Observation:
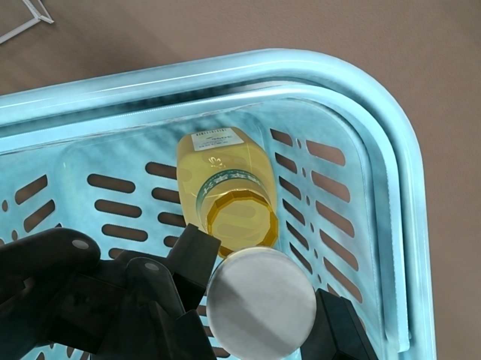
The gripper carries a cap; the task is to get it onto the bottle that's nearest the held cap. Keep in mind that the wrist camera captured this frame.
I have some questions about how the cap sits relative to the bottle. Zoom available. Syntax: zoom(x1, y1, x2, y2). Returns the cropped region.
zoom(100, 120, 340, 360)
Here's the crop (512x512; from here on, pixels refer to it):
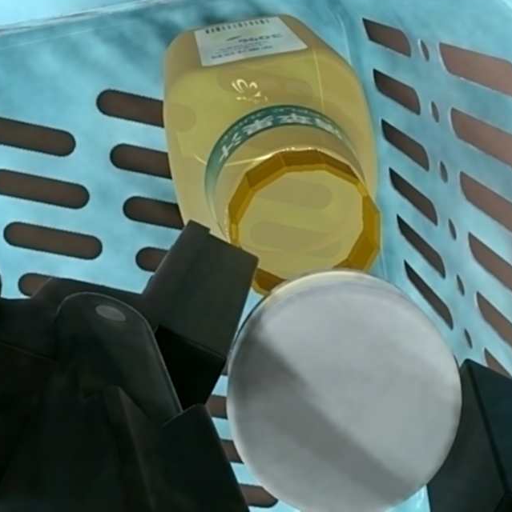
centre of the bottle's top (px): (307,236)
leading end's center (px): (336,376)
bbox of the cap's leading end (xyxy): [227, 267, 443, 486]
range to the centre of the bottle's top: 18.9 cm
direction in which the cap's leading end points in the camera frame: [-0.04, 0.04, 1.00]
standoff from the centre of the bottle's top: 35 mm
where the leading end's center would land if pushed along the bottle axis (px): (307,296)
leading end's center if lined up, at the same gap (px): (336,305)

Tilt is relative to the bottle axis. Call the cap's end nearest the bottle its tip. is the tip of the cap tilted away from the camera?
yes

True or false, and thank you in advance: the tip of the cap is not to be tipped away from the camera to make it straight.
True

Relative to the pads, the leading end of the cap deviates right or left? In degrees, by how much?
0°

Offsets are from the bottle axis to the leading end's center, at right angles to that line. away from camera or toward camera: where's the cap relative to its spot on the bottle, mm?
away from camera, 13 mm

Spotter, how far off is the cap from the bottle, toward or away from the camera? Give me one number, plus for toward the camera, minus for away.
-13 mm
